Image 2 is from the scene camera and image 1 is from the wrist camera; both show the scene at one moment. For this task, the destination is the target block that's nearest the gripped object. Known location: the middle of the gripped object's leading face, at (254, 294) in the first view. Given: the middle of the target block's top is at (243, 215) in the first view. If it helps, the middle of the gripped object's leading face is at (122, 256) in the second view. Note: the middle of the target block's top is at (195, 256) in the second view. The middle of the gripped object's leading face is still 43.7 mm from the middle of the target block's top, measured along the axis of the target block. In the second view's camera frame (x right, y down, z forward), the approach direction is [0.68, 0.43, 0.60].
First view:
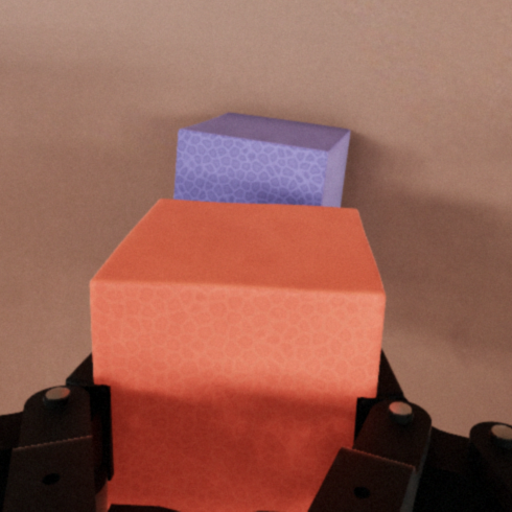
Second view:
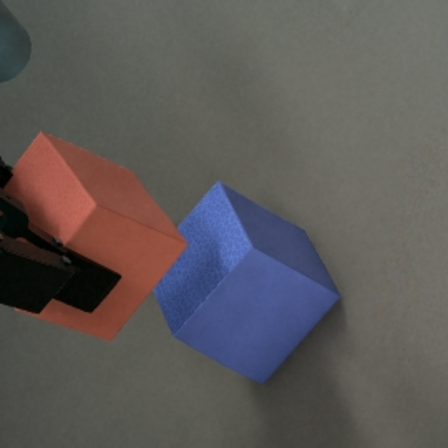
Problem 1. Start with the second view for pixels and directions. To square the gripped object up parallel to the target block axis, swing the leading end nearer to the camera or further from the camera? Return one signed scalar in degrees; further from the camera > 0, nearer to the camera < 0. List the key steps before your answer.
Leading end at (122, 256)
50 mm back along its center line: (44, 225)
If it were straight, that would be at (37, 211)
The difference has a component of 10.1 px nearer to the camera
At about 1.06 px/mm, that's 10.1 / 1.06 = 9.5 mm
Its tail end leans asin(9.5 / 50) = 11° that way, so its leading end points further from the camera
So: -11
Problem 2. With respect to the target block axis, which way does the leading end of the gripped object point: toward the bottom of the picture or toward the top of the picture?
Up
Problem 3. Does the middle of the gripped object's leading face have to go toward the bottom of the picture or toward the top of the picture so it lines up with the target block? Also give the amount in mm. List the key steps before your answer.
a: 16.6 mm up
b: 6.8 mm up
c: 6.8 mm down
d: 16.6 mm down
Leading end at (122, 256), target block at (195, 256)
Gap along the axis ≈ 43.7 mm
Pushed straight on, it lands at (191, 294)
Its miss has a component of 34.6 px toward the bottom of the picture
Scale that way ≈ 2.08 px/mm
Offset = 34.6 / 2.08 = 16.6 mm
So: a
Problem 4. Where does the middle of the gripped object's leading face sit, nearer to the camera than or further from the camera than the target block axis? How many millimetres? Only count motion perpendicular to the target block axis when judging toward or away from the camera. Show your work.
The second view: leading end at (122, 256), target block at (195, 256)
The first view: leading end at (254, 294), target block at (243, 215)
Let g be the gap along the axis, d the offset away from the second view's camera, and s the offset downward in the second view
s ≈ 16.6 mm
In the second view it looks 29.6 mm out along the axis: 0.85 g + 0.53 d - 0.01 s = 29.6
In the first view it looks 13.8 mm out along the axis: 0.41 g + 0.81 d + 0.43 s = 13.8
Solving: g = 43.7 mm, d = -13.9 mm
So: Nearer, 13.9 mm
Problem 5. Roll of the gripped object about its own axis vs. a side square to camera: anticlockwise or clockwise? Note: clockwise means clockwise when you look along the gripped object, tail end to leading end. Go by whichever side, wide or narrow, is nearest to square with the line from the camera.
Clockwise
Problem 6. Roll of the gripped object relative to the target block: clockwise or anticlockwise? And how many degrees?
Anticlockwise, 4°
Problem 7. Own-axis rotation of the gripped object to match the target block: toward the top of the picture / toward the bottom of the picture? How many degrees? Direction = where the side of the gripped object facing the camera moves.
Down, 4°
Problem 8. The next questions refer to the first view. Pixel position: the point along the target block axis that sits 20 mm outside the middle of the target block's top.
(226, 230)
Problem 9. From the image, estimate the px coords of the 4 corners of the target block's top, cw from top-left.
(176, 127), (329, 151), (309, 302), (166, 272)
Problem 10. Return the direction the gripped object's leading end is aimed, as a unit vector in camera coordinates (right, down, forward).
[0.02, -0.24, 0.97]
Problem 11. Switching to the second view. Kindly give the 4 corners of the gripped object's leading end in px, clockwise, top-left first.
(133, 170), (189, 244), (111, 345), (57, 268)
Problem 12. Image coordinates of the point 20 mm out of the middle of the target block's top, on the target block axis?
(164, 239)
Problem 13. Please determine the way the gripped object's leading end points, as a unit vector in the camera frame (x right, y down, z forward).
[0.60, 0.31, 0.74]
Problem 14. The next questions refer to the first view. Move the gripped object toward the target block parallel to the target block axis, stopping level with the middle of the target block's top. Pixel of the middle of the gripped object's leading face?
(287, 249)
